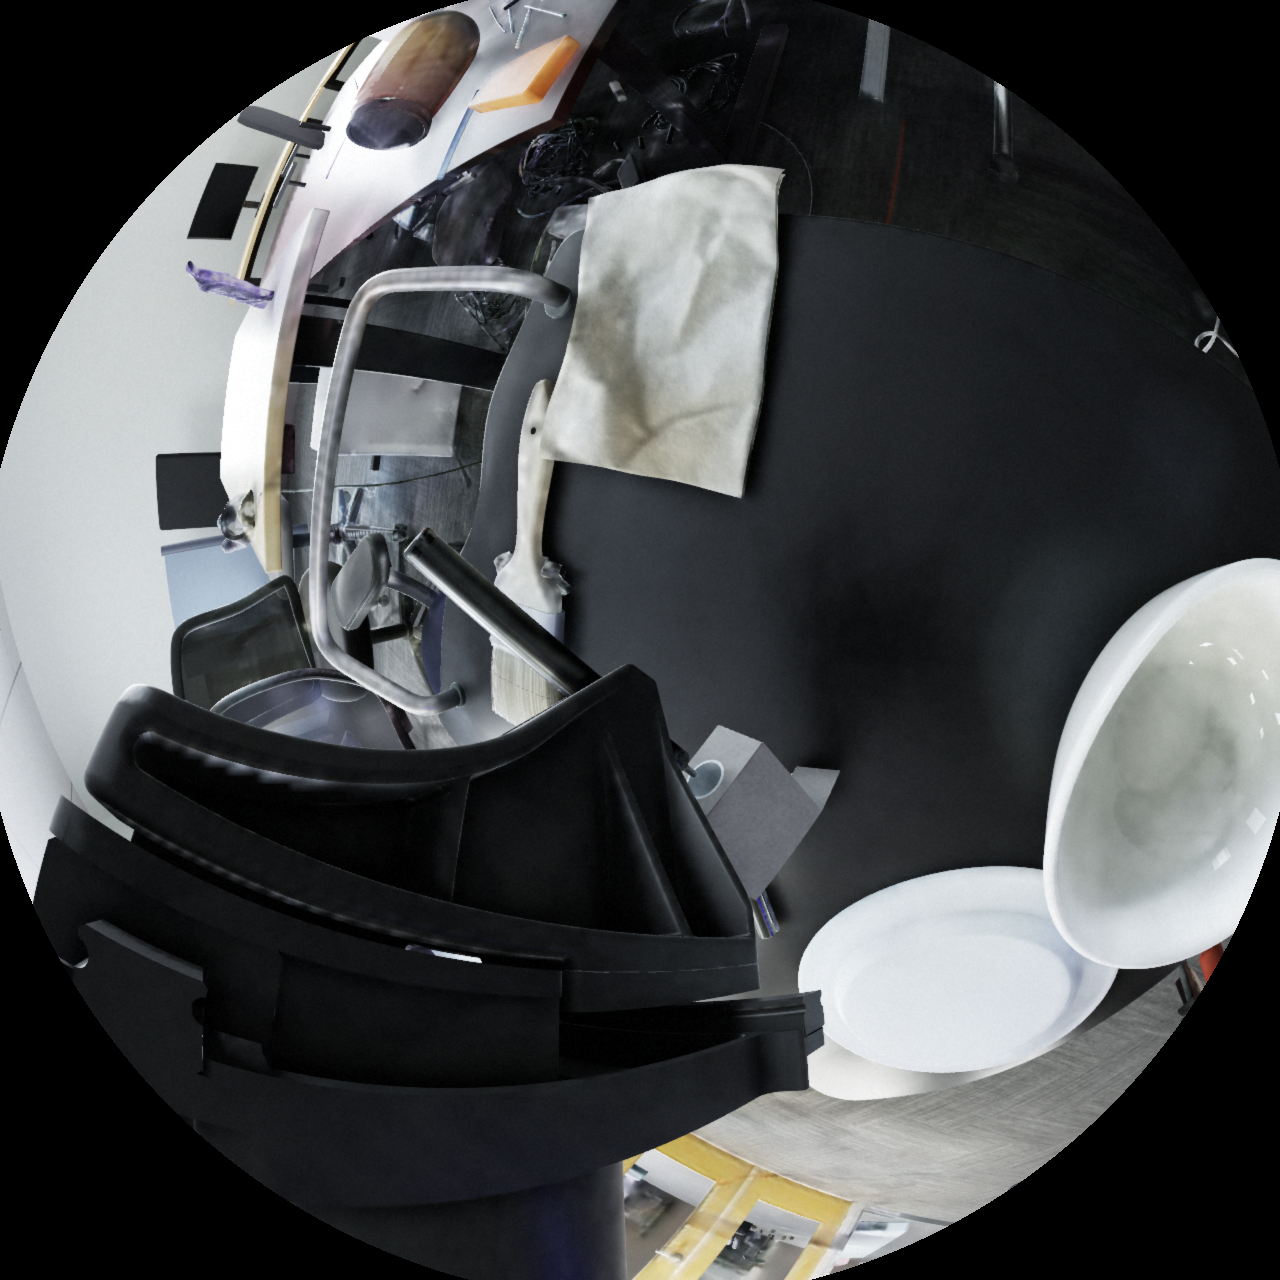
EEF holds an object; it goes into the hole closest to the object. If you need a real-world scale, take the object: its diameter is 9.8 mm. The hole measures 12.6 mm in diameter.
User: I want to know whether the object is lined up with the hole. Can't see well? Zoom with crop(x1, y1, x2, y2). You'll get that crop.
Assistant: crop(650, 720, 750, 820)
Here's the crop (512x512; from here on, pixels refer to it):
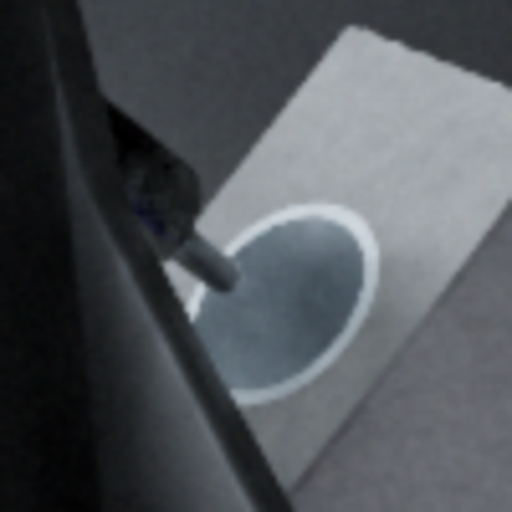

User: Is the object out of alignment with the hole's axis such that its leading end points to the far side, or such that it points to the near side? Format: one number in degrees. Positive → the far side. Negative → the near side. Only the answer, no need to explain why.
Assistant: 4

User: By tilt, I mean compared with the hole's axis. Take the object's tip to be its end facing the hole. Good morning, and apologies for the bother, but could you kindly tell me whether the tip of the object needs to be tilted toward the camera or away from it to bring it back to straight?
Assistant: Toward

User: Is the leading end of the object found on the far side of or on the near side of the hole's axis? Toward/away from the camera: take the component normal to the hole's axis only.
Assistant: Far side

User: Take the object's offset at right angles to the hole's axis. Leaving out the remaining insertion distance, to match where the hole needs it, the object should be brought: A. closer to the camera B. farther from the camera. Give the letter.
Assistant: A

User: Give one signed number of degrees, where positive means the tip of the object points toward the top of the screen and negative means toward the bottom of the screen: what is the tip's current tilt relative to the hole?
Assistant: 3

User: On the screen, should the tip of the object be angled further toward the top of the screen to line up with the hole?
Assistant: No
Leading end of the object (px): (233,284)
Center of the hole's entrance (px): (277,302)
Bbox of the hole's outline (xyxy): [192, 217, 364, 391]
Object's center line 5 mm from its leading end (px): (188,248)
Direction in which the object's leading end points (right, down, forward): [0.63, 0.61, 0.47]
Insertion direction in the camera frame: [0.62, 0.67, 0.40]

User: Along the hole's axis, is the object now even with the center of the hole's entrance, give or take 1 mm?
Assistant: Yes
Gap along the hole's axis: 0 mm
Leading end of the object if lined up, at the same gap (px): (274,300)
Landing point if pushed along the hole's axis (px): (236,286)
